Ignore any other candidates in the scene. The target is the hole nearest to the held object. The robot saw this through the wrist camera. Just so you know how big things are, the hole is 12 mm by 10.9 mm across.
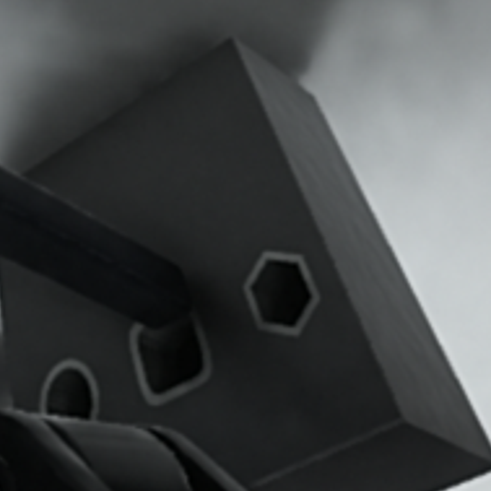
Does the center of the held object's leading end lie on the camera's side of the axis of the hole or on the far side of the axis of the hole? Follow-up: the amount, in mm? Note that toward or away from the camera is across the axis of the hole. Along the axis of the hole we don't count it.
far side, 2.2 mm

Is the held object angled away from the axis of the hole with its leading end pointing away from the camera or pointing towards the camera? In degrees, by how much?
away, 1.3°

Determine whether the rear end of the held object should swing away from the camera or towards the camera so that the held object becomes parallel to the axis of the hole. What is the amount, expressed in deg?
away, 1.3°
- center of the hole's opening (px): (168, 350)
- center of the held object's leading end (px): (167, 297)
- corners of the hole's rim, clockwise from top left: (133, 331), (186, 302), (207, 371), (150, 400)
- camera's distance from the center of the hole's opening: 18.6 cm
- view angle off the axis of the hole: 37.1°
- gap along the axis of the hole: 1.1 mm
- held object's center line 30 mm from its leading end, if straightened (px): (53, 242)
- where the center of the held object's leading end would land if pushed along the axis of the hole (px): (171, 299)
